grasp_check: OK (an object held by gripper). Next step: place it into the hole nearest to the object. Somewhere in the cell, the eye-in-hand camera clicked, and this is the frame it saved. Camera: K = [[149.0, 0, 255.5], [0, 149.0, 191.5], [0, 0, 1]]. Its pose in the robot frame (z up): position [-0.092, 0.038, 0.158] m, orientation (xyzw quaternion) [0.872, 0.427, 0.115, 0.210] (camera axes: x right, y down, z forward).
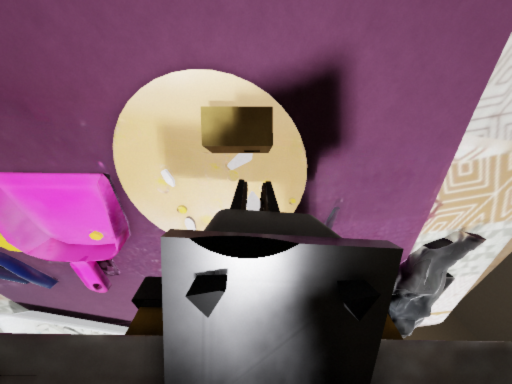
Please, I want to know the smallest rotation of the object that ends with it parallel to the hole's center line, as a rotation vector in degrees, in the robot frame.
[0, -2, -2]

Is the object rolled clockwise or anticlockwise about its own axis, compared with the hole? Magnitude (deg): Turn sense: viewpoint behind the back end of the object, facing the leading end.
Unclear from this view: probably between 25.0° clockwise and 8.0° anticlockwise. I'd look again from closer, or from another side.

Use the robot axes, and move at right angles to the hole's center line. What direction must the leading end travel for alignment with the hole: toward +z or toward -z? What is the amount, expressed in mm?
Can't tell exactly from this view: probably between 21.0 mm -z and 2.0 mm -z. I'd look again from closer, or from another side.

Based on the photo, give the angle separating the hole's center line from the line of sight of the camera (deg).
78.3

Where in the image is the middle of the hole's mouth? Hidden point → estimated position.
[252, 151]

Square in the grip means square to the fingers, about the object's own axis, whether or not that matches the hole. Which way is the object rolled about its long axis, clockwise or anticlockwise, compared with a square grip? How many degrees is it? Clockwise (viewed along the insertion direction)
Unclear from this view: probably between 26.0° clockwise and 6.0° anticlockwise. I'd look again from closer, or from another side.

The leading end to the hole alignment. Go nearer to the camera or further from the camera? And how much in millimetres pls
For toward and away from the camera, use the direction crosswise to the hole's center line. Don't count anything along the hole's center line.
Hard to tell from this view: probably between 2.0 mm nearer and 16.0 mm further. A closer look or another angle would help.

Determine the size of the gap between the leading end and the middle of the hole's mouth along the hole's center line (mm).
34.6

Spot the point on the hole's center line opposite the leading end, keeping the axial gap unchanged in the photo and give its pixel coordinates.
[252, 190]

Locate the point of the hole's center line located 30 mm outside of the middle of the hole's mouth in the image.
[252, 185]

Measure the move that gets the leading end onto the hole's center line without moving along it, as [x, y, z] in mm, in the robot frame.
[3.0, -2.0, -8.0]

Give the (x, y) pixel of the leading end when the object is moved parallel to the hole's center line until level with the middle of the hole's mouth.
[251, 148]

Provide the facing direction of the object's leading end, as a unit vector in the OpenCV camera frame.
[-0.04, -1.00, -0.09]

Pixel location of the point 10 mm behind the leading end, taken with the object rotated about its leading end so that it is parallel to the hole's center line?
[252, 203]

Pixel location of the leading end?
[252, 191]
